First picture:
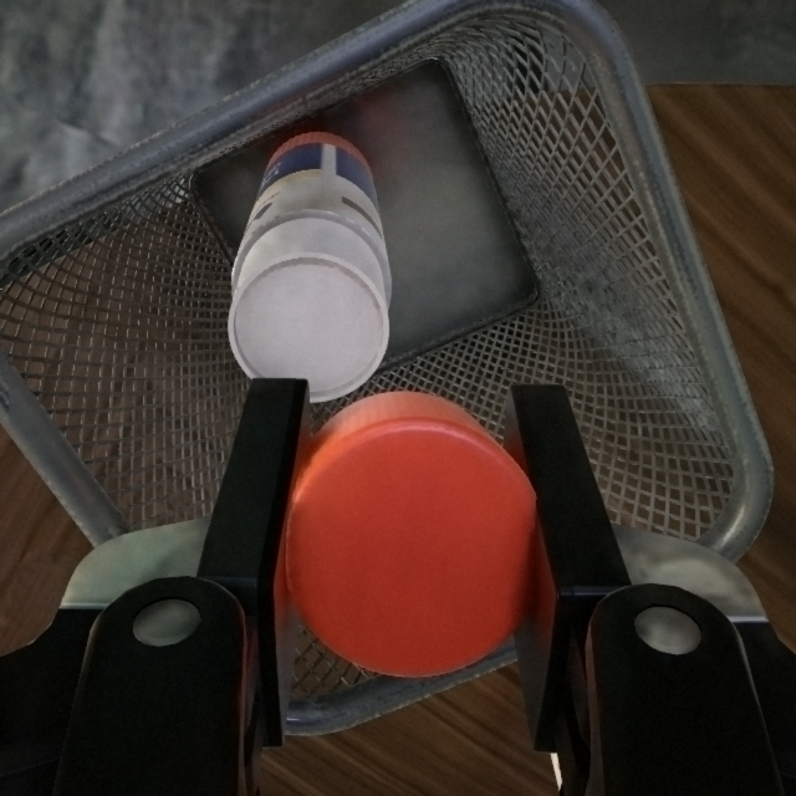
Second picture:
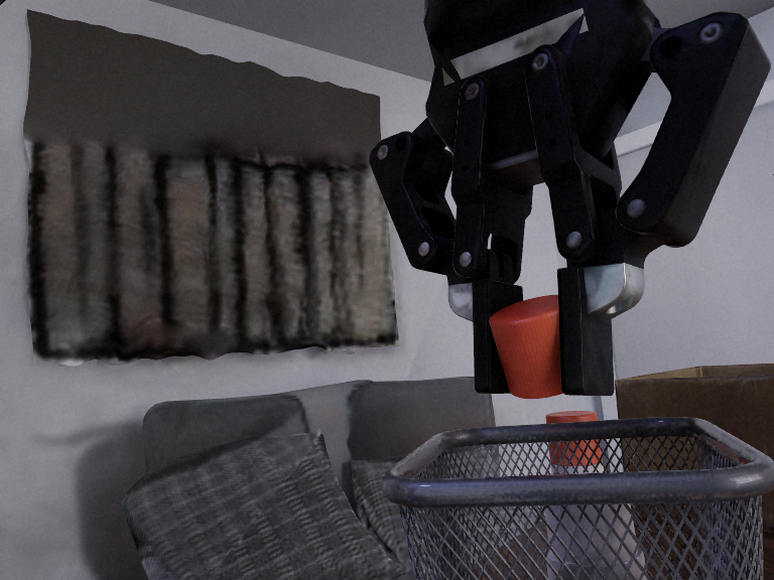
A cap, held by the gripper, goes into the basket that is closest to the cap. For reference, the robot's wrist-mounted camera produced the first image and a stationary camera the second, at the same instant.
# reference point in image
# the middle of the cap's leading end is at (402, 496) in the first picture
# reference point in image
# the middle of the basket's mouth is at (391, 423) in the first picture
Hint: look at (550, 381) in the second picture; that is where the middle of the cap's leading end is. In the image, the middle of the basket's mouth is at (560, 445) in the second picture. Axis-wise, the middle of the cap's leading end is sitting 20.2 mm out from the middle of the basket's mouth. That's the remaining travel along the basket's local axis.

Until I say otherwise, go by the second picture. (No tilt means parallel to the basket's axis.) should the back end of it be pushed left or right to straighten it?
right
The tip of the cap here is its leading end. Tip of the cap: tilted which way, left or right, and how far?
9° to the right
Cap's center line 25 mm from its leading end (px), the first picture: (415, 550)
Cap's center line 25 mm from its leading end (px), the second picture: (529, 308)
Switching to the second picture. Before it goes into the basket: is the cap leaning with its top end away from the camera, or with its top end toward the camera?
toward
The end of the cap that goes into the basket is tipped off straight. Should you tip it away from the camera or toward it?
toward
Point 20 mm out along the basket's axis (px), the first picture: (396, 495)
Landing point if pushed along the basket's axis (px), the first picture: (396, 423)
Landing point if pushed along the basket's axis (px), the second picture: (557, 445)
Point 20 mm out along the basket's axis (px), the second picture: (552, 381)
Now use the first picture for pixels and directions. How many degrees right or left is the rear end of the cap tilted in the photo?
2° right.
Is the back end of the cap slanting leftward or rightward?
It slants rightward.
